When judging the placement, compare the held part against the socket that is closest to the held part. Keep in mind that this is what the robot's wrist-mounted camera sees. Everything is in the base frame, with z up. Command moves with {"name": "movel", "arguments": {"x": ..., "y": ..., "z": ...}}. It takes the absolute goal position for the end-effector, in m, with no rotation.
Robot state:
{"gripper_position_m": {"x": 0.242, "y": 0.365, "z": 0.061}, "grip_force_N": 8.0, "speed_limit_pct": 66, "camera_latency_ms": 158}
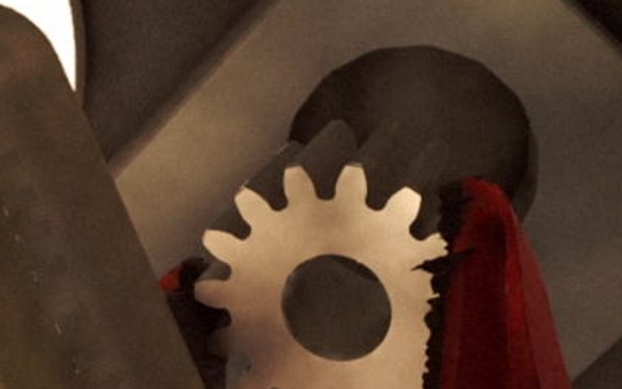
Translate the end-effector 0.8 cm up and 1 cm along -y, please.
{"name": "movel", "arguments": {"x": 0.242, "y": 0.355, "z": 0.069}}
